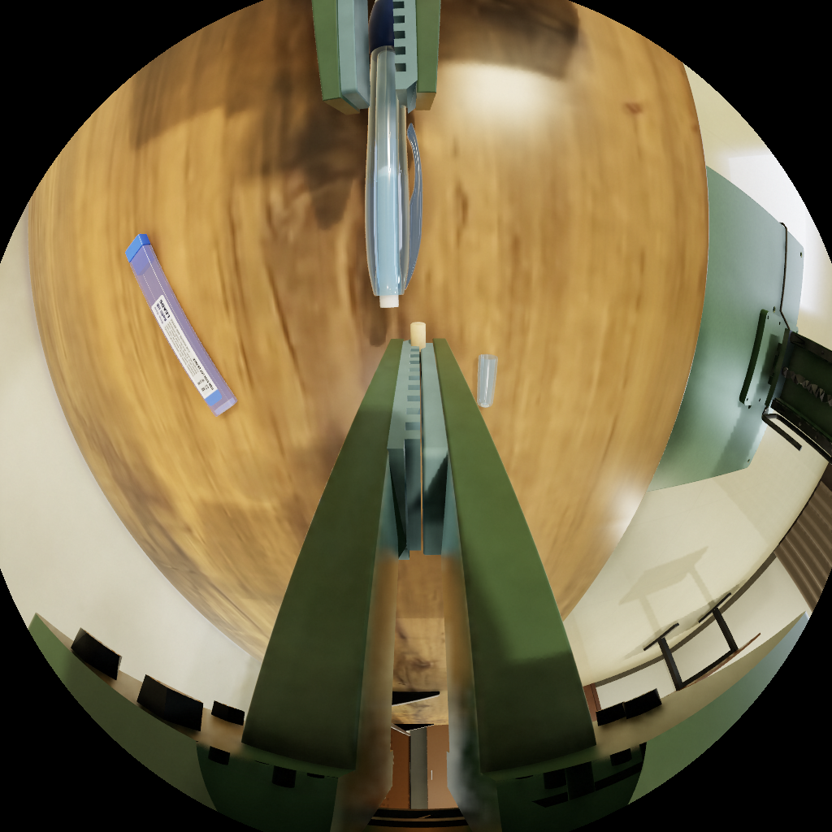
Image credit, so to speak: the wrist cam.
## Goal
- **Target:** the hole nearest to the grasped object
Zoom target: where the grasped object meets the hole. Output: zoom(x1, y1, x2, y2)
zoom(350, 260, 470, 380)
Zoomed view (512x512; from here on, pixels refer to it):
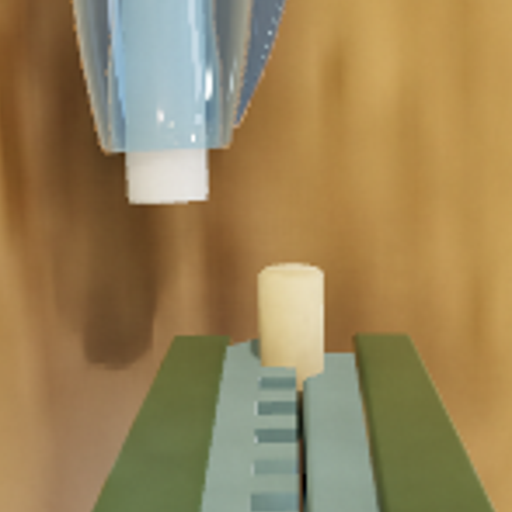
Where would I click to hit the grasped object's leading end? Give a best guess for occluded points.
(290, 269)
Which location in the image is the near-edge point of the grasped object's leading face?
(292, 276)
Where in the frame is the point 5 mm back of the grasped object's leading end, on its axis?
(291, 355)
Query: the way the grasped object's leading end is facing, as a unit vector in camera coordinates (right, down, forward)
[-0.02, -0.87, -0.48]
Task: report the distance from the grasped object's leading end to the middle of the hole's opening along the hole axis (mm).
4
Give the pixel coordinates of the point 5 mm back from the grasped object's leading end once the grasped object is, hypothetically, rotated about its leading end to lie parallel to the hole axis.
(292, 357)
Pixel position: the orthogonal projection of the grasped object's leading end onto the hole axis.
(170, 273)
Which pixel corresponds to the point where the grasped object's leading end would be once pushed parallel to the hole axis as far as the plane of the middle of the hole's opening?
(289, 196)
